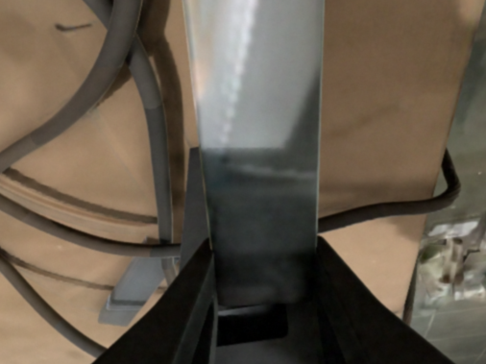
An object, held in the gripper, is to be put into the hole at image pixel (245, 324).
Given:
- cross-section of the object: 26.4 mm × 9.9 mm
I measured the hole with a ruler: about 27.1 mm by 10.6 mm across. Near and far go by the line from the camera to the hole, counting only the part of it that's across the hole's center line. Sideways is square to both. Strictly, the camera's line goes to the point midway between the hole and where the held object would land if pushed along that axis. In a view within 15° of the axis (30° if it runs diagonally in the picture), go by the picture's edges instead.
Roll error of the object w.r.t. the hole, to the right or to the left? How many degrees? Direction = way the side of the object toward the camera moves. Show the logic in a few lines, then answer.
Across its leading end, its midline runs from (217, 291) to (313, 287)
Matched to the hole, that would run from (217, 291) to (313, 287)
So it's rolled about 0°
Final answer: 0 degrees

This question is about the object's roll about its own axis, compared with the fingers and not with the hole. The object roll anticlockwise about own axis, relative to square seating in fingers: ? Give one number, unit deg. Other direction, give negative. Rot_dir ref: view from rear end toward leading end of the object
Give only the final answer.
1

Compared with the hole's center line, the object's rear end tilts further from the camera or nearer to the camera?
further

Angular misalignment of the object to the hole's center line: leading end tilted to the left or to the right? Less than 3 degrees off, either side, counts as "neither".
left

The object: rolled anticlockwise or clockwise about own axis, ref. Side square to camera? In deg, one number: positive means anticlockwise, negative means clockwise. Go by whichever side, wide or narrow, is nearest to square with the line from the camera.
0
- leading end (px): (265, 289)
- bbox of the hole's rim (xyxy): [203, 301, 289, 348]
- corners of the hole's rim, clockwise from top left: (205, 313), (285, 301), (289, 336), (203, 348)
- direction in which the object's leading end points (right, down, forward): [0.04, 0.91, 0.41]

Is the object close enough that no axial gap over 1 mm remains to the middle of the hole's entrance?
no
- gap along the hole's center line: 23.1 mm
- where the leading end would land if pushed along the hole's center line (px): (280, 319)
